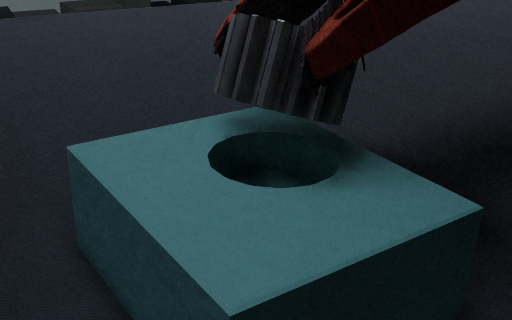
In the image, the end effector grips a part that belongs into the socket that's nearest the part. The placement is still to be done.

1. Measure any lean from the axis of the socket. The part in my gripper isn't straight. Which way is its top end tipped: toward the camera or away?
Away from the camera.
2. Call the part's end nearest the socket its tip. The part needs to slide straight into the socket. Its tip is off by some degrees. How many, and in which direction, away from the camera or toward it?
18 degrees, toward the camera.
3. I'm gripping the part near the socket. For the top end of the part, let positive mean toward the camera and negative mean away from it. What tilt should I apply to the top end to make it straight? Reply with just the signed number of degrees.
18
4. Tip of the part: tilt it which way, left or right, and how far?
12° to the right
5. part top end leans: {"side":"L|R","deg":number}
{"side":"R","deg":12}
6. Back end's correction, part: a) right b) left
b
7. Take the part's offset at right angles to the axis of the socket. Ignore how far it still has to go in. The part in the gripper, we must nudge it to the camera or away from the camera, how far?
To the camera, 6.2 mm.
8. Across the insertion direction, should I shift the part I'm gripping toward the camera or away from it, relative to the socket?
I should shift it toward the camera.
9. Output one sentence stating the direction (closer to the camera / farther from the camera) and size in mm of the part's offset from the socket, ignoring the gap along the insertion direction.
The part is 6.2 mm farther from the camera.
